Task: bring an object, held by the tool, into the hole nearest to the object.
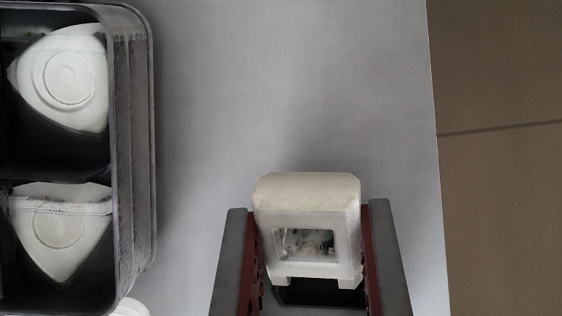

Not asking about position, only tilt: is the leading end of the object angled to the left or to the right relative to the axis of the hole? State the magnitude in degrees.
8° right

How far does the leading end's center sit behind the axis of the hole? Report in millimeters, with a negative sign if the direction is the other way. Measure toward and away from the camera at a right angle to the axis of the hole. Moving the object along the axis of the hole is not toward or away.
-0.6

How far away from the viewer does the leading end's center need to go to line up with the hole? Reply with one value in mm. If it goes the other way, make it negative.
0.6

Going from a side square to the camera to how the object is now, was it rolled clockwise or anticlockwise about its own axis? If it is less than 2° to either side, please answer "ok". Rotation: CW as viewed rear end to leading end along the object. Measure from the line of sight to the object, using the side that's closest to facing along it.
Clockwise

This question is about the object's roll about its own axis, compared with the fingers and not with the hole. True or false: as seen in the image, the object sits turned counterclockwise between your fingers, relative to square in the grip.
False

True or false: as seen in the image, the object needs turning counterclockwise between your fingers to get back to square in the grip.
True

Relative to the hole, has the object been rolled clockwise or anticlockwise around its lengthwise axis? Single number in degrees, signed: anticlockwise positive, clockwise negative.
-6

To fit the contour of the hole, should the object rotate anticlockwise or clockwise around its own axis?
Anticlockwise

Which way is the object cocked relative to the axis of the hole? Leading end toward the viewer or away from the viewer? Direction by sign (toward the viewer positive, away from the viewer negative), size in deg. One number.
2

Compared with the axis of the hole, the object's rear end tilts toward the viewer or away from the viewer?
Away

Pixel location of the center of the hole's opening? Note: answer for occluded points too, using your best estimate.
(325, 282)

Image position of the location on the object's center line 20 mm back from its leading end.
(309, 226)

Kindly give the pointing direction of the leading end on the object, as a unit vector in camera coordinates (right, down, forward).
[0.13, 0.77, 0.63]

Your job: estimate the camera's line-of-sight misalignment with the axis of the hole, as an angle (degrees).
35

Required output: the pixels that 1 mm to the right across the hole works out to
3.4

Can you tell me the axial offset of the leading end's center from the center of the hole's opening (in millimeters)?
4.3

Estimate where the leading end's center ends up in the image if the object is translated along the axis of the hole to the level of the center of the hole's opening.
(315, 283)
